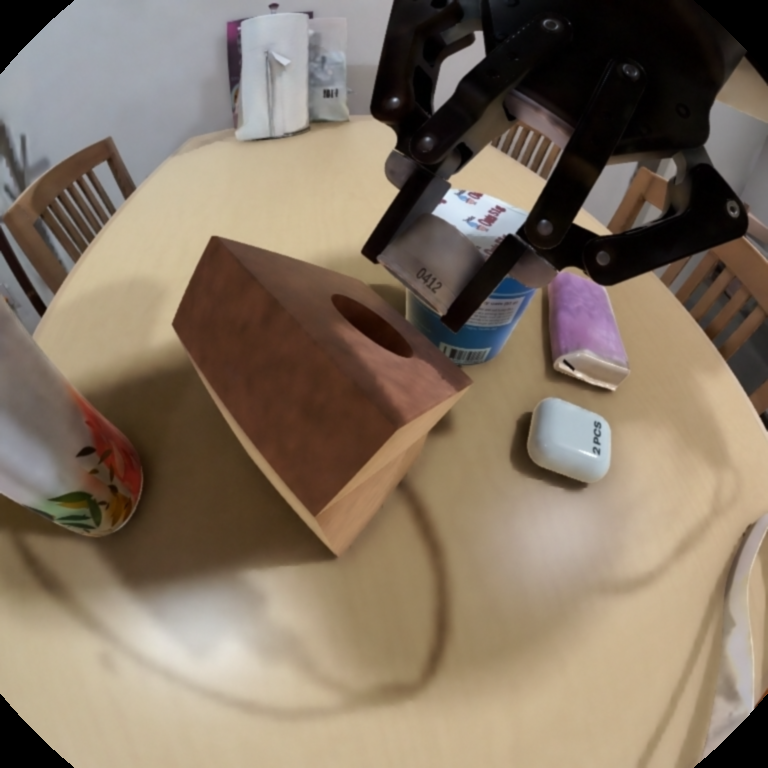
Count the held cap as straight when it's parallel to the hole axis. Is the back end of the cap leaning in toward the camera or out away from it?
away
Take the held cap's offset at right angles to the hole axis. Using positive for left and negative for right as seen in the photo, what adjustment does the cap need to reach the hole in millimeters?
+2.8 mm
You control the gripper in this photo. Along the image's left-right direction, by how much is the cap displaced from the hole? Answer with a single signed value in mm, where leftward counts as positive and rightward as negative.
-2.8 mm
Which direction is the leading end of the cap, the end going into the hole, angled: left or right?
left
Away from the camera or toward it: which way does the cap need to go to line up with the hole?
toward
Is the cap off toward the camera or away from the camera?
away from the camera
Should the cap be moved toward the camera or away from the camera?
toward the camera
